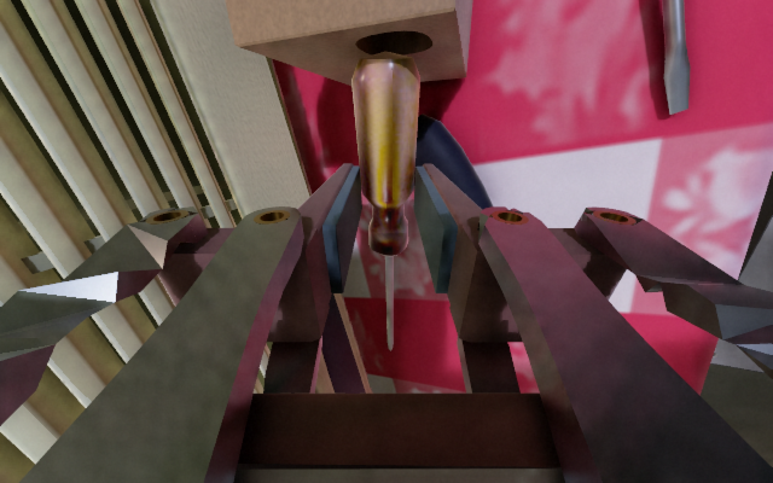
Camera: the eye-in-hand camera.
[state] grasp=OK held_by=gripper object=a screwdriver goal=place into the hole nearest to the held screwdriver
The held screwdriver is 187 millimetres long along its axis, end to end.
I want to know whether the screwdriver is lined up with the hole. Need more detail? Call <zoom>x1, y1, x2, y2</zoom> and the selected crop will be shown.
<zoom>200, 0, 500, 300</zoom>
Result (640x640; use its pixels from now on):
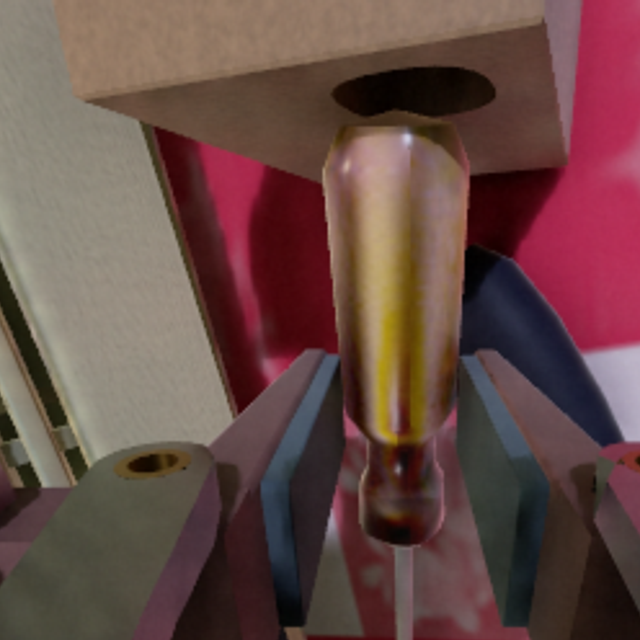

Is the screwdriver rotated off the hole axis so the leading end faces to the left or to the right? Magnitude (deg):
Right, 1 degree

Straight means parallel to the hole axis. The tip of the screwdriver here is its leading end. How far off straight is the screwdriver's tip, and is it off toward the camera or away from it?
13°, toward the camera

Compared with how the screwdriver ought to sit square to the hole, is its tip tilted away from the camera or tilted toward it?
Toward it

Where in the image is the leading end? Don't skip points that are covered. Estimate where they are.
(396, 109)

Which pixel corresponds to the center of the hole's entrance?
(414, 96)

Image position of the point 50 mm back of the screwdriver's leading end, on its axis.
(401, 408)

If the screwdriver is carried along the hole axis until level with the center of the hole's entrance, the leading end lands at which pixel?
(396, 101)

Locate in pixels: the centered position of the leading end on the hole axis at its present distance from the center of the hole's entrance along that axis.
(415, 105)
